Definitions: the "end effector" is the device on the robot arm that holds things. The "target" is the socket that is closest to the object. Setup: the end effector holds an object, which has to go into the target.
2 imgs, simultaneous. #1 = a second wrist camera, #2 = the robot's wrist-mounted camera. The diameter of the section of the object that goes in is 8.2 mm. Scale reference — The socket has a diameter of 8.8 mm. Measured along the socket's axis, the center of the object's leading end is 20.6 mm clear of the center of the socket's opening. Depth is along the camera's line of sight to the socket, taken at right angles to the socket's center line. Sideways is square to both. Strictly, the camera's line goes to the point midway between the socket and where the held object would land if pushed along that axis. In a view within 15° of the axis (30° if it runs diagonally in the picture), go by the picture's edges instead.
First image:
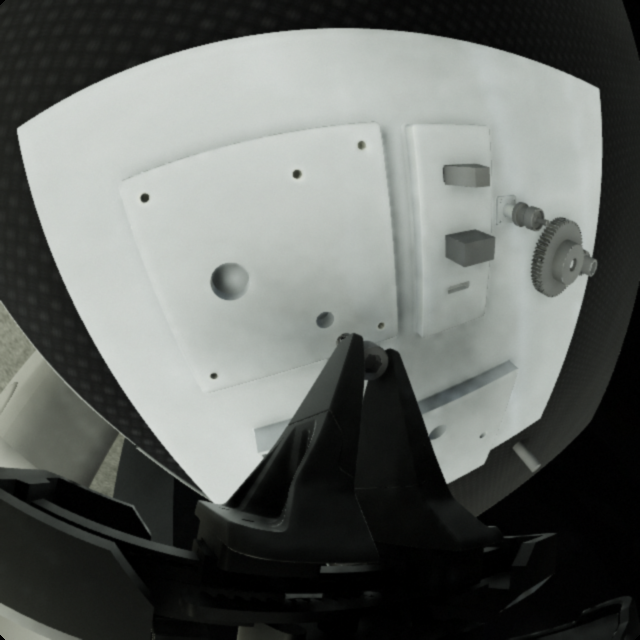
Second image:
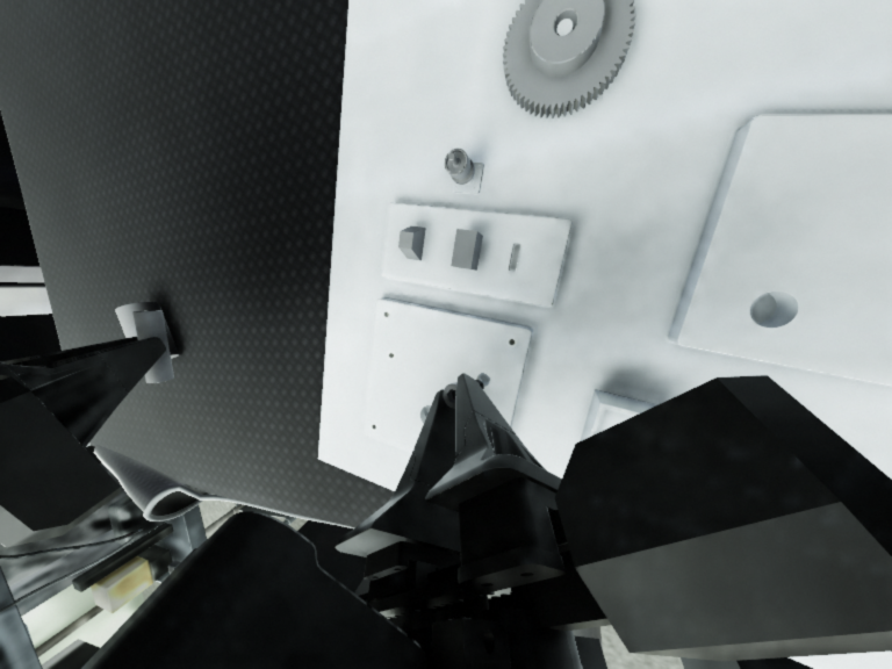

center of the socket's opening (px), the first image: x=325, y=320
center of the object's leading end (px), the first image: x=344, y=341
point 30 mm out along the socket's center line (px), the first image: x=346, y=354
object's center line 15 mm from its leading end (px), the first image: x=358, y=352
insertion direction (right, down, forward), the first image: [-0.27, -0.47, 0.84]
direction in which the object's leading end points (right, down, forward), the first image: [-0.28, -0.22, 0.94]
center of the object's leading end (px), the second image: x=477, y=386
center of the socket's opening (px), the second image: x=483, y=379
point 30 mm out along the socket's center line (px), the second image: x=472, y=395
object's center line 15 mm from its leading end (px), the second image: x=465, y=391
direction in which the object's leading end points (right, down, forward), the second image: [0.55, -0.03, 0.84]
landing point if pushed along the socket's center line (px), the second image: x=484, y=376
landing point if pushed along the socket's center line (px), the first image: x=330, y=319

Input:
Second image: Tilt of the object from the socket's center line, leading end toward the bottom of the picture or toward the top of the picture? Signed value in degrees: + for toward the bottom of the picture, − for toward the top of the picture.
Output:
6

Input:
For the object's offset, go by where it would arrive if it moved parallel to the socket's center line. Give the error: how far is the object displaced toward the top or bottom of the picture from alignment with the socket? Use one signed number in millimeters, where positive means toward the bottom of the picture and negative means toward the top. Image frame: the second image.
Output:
-2.6 mm

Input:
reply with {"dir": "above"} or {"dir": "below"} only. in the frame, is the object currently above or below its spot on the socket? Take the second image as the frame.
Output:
{"dir": "above"}

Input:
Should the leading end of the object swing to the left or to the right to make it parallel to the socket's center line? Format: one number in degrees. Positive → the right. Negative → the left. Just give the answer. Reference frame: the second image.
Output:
-14

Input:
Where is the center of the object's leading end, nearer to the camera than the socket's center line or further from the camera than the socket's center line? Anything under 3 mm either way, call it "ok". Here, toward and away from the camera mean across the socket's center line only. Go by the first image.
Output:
ok

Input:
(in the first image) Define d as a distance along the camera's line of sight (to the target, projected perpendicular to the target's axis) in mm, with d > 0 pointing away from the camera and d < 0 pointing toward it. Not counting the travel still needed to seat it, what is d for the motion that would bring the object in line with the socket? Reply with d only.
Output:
-1.3
